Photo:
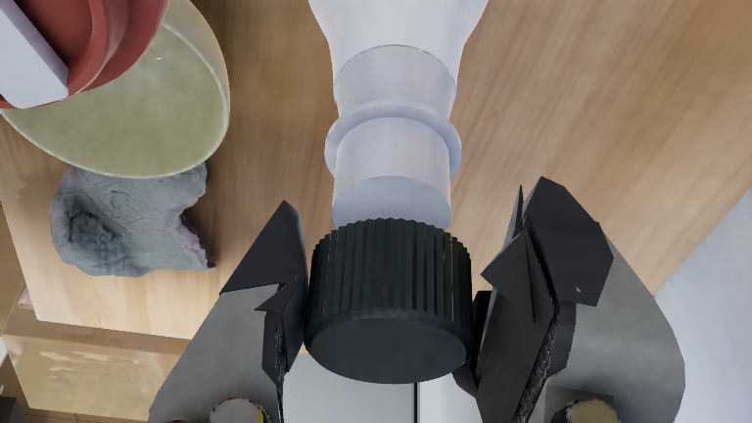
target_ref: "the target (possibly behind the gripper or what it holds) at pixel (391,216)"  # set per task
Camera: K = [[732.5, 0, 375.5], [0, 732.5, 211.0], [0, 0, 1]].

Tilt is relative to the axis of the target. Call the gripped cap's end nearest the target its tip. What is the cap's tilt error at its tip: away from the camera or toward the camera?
The tip is off by 4° toward the camera.
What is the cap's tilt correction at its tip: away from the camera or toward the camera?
The tip needs 4° away from the camera.
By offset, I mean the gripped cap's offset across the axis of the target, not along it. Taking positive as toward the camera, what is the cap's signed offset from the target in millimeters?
+5 mm
